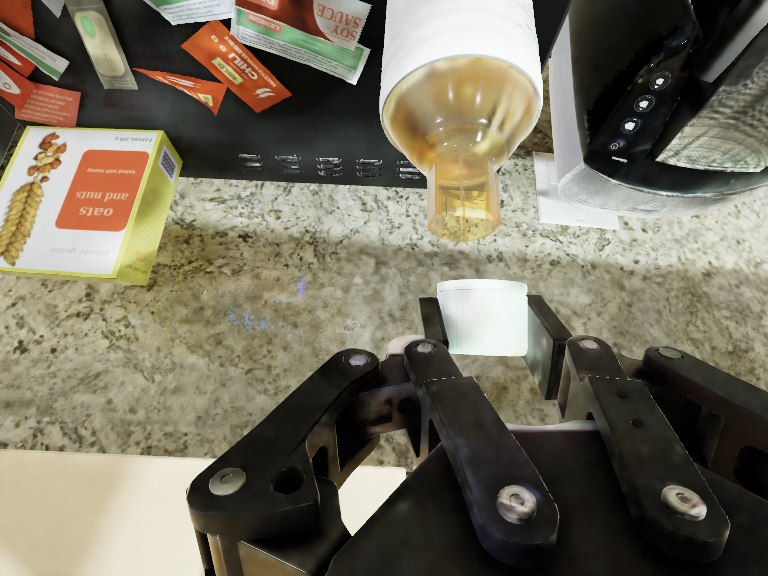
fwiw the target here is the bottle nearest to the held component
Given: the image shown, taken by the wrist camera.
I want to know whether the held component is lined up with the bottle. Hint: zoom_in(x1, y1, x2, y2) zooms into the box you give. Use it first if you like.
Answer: zoom_in(350, 150, 610, 410)
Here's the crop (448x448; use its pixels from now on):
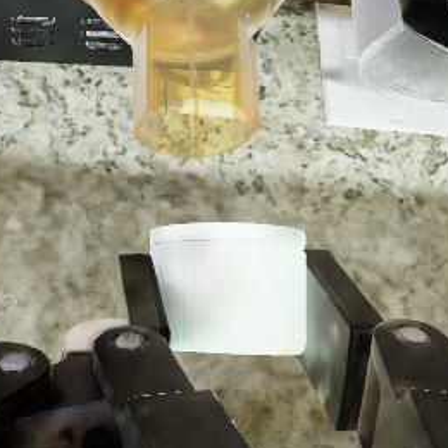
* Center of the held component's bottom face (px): [225, 232]
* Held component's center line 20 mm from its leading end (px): [224, 328]
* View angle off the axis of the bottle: 59 degrees
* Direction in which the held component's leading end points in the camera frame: [0.04, -0.99, 0.12]
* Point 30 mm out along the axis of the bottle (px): [199, 261]
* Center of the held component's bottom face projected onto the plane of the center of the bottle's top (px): [221, 145]
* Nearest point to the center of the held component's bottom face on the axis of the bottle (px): [198, 218]
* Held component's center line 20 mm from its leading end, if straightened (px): [230, 324]

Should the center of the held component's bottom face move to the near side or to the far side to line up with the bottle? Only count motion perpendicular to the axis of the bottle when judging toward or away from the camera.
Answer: Near side

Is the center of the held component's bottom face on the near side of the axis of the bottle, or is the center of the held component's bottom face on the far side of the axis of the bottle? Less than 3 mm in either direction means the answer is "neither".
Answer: Far side

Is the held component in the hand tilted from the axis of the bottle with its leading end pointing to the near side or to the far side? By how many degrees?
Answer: Near side, 16 degrees

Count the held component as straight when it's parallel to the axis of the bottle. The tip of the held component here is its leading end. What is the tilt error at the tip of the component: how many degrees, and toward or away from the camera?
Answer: 16° toward the camera
